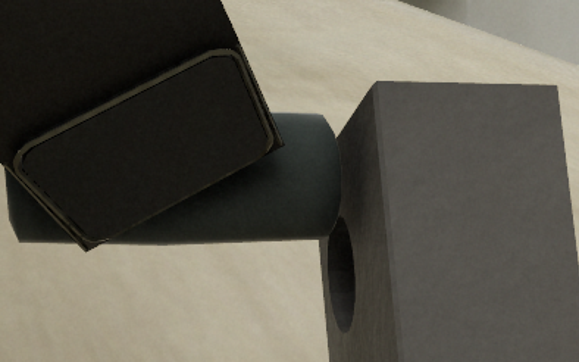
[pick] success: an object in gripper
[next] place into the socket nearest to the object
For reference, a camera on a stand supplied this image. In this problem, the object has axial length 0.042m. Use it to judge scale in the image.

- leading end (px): (324, 176)
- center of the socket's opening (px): (340, 273)
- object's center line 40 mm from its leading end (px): (21, 181)
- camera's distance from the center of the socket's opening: 14.3 cm
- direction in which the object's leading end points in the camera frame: [0.89, -0.08, 0.46]
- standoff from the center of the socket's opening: 3.6 mm
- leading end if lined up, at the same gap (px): (317, 274)
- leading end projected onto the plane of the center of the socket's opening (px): (349, 176)

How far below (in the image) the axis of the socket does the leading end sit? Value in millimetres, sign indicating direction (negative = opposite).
-14.9

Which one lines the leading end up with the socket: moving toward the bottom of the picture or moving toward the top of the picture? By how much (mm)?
down, 14.9 mm

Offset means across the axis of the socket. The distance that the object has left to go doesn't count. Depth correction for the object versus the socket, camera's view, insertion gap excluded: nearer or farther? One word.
farther

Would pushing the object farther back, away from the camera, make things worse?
No

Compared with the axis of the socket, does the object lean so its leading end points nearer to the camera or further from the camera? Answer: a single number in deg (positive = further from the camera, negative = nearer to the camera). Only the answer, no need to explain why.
6.5
